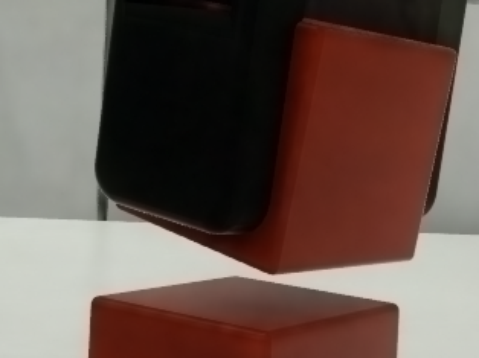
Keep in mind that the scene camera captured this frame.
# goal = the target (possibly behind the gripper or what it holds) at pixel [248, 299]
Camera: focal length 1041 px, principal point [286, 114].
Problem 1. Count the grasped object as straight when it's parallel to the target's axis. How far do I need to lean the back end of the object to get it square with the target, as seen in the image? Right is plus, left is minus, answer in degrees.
-8°

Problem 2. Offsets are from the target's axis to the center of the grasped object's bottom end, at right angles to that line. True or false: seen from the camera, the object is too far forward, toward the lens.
False

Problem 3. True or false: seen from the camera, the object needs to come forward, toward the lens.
True

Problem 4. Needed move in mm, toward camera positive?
3 mm

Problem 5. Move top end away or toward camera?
away

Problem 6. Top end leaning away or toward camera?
toward

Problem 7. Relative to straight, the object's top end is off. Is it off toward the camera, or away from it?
toward

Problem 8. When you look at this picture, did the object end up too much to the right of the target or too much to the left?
right

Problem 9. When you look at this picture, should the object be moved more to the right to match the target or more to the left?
left
